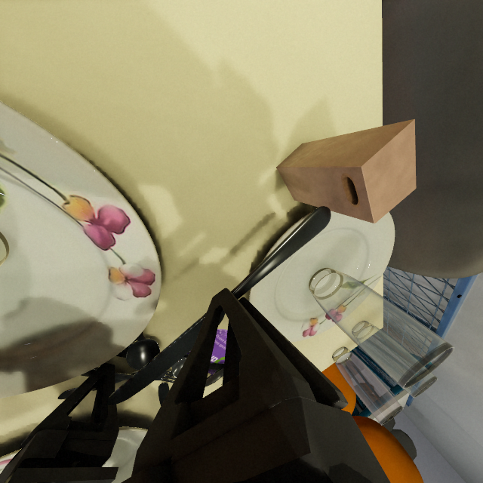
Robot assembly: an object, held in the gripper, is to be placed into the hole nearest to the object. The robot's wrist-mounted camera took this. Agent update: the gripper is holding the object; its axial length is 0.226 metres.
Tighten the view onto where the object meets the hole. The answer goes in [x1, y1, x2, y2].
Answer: [260, 150, 400, 290]
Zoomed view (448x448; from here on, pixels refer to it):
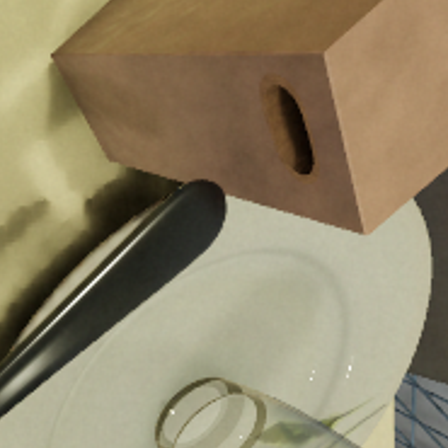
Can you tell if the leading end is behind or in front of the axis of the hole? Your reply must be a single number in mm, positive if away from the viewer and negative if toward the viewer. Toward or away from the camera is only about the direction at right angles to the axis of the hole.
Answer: 12.9
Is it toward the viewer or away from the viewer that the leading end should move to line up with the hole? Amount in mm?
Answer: 12.9 mm toward
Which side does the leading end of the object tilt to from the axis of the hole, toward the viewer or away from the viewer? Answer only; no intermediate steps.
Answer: away
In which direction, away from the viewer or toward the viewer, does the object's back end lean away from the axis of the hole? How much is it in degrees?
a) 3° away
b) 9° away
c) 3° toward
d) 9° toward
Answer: c
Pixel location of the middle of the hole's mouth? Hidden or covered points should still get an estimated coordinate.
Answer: x=289, y=132
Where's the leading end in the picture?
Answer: x=223, y=192
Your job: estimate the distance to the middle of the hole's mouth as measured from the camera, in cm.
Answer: 13.5 cm
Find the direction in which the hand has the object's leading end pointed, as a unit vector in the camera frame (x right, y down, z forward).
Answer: [0.74, -0.67, 0.00]
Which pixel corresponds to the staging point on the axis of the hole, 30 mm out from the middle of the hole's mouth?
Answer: x=183, y=226
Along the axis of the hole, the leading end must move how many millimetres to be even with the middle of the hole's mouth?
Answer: 12.6 mm
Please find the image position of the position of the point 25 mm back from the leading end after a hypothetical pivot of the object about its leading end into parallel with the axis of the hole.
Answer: x=144, y=262
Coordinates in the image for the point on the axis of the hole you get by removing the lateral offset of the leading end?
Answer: x=244, y=172
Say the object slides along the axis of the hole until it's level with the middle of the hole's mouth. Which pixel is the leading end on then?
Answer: x=263, y=157
